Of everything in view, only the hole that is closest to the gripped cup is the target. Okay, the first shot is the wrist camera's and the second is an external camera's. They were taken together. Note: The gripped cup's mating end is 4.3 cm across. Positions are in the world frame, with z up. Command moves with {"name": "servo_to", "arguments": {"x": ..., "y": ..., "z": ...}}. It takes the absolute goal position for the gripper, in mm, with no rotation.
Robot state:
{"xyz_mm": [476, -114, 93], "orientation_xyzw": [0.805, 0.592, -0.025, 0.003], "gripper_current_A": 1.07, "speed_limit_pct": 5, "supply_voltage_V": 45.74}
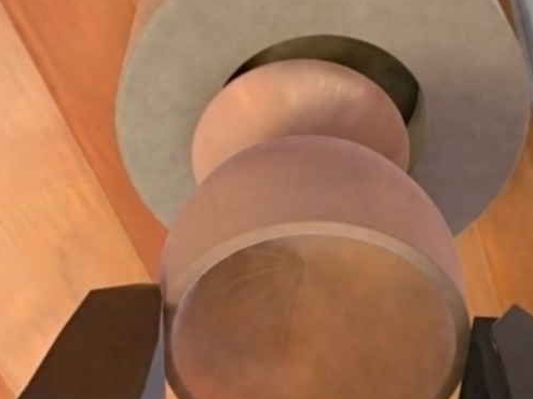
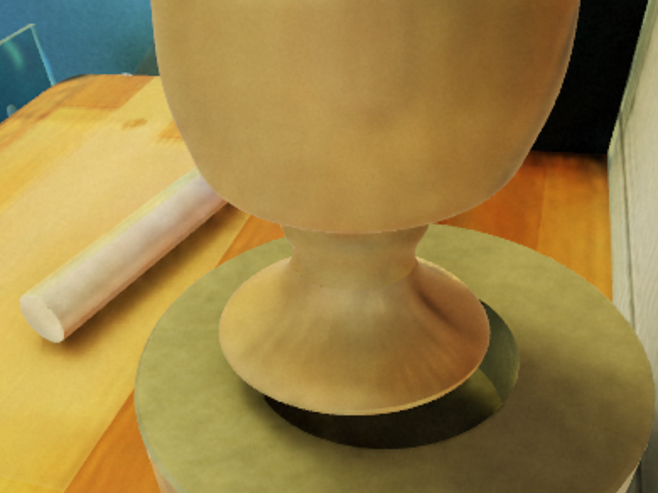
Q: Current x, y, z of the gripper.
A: [476, -114, 93]
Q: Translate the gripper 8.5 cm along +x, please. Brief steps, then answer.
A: Now at [476, -114, 93]
Move by [85, 0, 0]
x: 476 + 85 = 561
y: -114 + 0 = -114
z: 93 + 0 = 93
Answer: {"name": "servo_to", "arguments": {"x": 561, "y": -114, "z": 93}}
